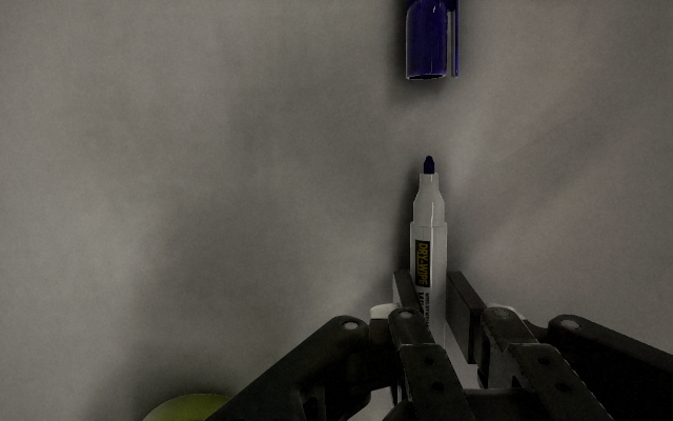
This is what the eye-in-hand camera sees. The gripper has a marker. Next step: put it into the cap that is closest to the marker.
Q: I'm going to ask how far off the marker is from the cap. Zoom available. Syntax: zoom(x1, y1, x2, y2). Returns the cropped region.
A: zoom(350, 40, 550, 240)
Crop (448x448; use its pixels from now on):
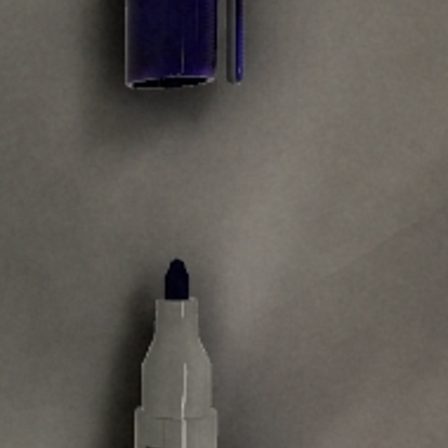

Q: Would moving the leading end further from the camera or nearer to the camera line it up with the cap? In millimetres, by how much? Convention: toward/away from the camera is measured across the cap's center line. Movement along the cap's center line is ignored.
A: Hard to tell from this view: probably between 6.0 mm nearer and 7.0 mm further. A closer look or another angle would help.
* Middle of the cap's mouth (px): [169, 82]
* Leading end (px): [177, 258]
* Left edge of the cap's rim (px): [131, 85]
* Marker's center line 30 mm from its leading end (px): [175, 418]
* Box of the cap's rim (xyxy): [131, 76, 208, 87]
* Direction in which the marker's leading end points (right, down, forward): [-0.04, -0.98, -0.19]
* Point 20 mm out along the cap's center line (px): [167, 199]
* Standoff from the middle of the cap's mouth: 30.6 mm
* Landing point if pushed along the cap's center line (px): [180, 81]
